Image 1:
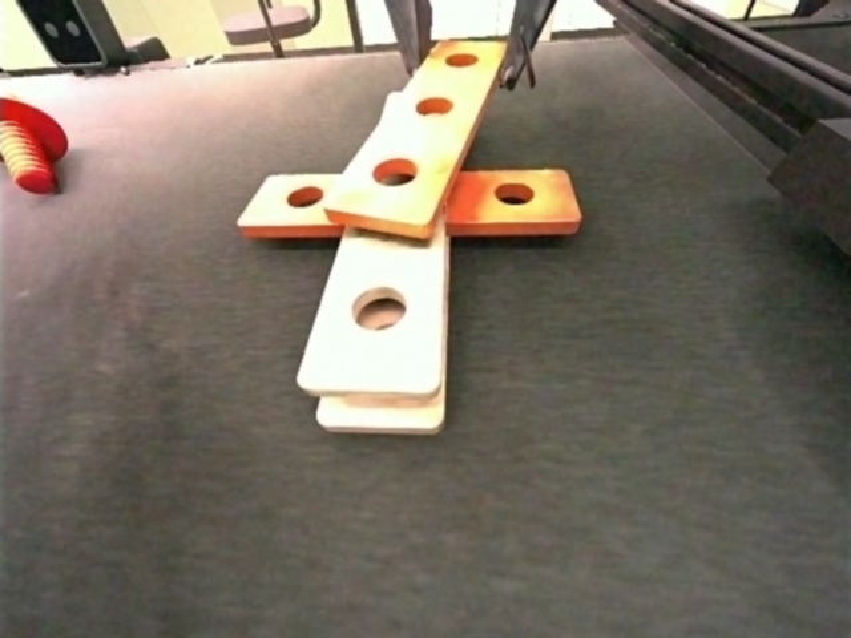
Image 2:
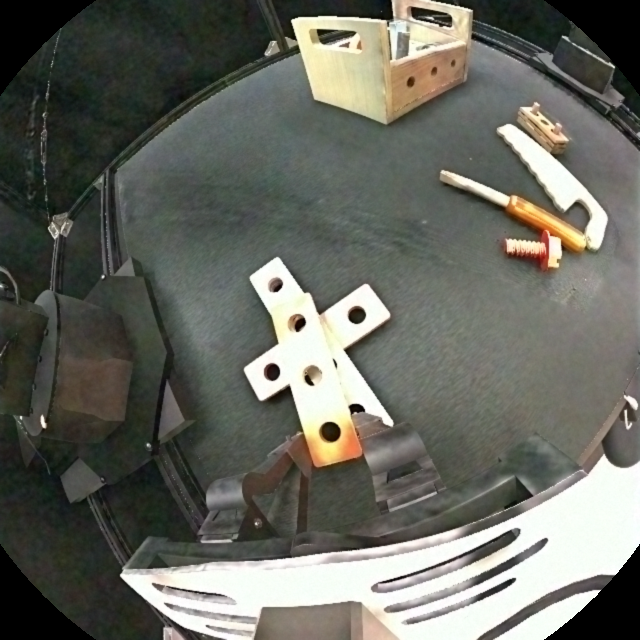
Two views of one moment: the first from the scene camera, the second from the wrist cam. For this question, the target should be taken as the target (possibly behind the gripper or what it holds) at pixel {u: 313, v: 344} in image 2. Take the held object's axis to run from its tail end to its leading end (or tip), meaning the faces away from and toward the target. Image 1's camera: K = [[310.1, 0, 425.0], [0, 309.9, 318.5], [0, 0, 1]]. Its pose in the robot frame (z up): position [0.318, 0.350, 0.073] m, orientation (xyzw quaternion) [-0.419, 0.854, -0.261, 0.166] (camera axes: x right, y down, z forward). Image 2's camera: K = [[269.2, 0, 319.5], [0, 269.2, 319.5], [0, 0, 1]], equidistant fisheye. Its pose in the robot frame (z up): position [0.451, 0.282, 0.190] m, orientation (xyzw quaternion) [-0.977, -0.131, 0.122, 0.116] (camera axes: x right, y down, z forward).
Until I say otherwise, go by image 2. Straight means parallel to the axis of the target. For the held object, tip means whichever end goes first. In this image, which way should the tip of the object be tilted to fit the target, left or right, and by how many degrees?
Left, 1.9 degrees
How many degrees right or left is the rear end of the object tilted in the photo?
1.9° left.
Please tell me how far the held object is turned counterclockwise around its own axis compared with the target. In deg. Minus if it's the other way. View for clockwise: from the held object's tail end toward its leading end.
-14.9
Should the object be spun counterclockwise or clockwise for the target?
Counterclockwise
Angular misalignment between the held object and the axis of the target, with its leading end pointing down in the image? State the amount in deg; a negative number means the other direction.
3.8
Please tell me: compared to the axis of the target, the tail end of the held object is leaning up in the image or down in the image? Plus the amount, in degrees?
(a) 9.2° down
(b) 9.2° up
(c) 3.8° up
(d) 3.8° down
c
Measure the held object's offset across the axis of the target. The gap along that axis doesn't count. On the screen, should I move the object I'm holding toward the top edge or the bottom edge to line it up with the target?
top
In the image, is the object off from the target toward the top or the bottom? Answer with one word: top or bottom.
bottom
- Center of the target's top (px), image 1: (403, 176)
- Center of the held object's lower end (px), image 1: (436, 122)
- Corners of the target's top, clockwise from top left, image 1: (388, 92), (450, 88), (442, 394), (290, 390)
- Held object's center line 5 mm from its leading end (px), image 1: (435, 106)
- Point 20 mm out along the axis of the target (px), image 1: (394, 107)
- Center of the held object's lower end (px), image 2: (313, 377)
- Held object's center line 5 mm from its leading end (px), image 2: (311, 376)
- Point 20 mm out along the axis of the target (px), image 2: (305, 338)
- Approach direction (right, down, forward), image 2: [0.21, 0.26, 0.94]
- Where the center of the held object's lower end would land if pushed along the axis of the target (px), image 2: (316, 377)
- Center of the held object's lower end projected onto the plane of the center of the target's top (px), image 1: (437, 145)
